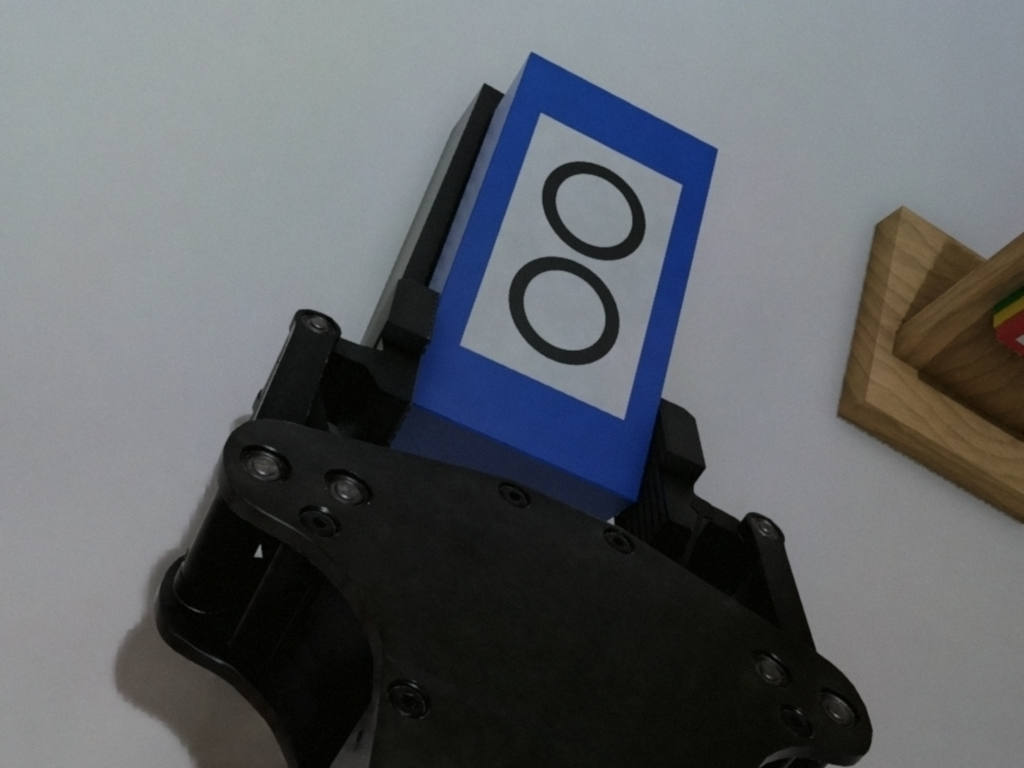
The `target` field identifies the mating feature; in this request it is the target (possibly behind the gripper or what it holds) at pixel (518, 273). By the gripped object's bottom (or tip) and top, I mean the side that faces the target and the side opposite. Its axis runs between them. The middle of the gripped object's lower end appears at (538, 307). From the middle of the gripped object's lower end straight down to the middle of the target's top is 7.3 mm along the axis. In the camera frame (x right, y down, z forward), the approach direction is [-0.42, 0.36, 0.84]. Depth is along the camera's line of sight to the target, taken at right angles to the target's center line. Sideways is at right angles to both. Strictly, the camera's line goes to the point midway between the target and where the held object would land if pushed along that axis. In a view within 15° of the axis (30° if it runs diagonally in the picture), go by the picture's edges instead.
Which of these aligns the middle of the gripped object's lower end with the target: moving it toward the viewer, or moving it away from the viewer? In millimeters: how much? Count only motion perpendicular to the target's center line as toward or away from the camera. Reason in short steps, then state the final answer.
Bottom at (538, 307), target at (518, 273)
Gap along the axis ≈ 7.3 mm
Pushed straight on, it lands at (522, 322)
Its miss has a component of 31.9 px toward the viewer
Scale that way ≈ 3.88 px/mm
Offset = 31.9 / 3.88 = 8.2 mm
So: 8.2 mm away

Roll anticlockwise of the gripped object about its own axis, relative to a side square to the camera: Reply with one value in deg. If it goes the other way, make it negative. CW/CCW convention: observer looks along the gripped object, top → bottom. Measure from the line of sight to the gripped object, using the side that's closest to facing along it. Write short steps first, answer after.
Across its bottom, its midline runs from (438, 260) to (633, 352)
Square to the camera, that would run from (454, 235) to (620, 379)
So it's rolled about 19° anticlockwise
So: 19

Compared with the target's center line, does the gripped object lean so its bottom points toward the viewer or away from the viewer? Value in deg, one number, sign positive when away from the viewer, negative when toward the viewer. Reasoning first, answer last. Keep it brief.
If it were straight, the gripped object would be seen about 37° from end-on
It's seen about 37° from end-on
Its top leans 37 - 37 = 0°
So: 0

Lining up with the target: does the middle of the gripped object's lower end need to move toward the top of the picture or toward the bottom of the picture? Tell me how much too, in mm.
7.7 mm up

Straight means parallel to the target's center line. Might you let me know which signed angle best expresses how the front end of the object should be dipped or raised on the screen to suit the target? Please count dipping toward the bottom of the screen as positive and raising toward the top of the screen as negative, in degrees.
-3°

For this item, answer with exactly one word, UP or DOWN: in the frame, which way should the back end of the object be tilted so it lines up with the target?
DOWN
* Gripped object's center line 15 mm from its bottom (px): (569, 271)
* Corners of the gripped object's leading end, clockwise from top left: (495, 109), (672, 199), (587, 535), (369, 442)
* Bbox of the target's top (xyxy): [354, 78, 650, 493]
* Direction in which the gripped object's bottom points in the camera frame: [-0.37, 0.40, 0.84]
